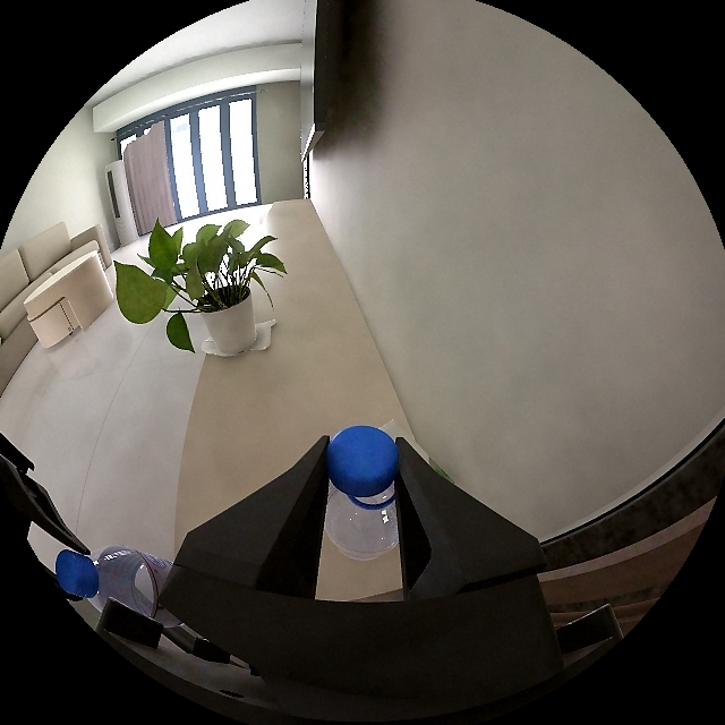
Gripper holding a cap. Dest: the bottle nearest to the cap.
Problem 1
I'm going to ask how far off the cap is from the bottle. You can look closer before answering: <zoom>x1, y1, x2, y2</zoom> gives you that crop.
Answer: <zoom>280, 400, 420, 540</zoom>
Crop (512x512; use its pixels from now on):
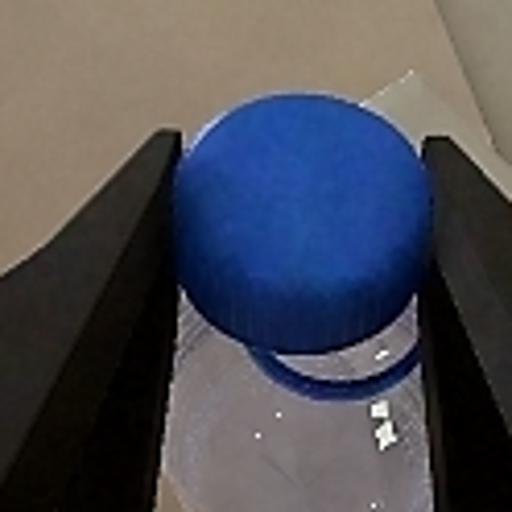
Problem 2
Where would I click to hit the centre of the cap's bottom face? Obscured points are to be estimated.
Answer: [299, 248]
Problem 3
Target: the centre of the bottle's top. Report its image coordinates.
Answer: [343, 269]
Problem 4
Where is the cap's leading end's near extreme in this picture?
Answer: [282, 357]
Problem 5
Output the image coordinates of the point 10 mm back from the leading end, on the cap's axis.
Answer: [301, 199]
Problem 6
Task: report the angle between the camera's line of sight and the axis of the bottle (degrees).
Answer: 23°
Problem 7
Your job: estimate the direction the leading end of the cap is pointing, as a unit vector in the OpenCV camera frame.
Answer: [-0.03, 0.83, 0.56]
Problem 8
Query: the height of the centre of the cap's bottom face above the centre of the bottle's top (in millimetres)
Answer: 15.1 mm
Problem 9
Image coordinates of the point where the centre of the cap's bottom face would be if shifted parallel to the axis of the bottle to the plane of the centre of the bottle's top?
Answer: [296, 293]
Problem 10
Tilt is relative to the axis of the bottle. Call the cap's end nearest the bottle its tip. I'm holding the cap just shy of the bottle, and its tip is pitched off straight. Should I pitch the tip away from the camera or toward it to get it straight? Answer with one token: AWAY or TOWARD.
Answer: AWAY
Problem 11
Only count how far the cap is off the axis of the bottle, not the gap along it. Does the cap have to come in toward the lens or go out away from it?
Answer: out
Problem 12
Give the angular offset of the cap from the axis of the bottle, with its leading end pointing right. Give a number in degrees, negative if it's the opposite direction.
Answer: +1
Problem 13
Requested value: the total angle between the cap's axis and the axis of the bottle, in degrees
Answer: 9°
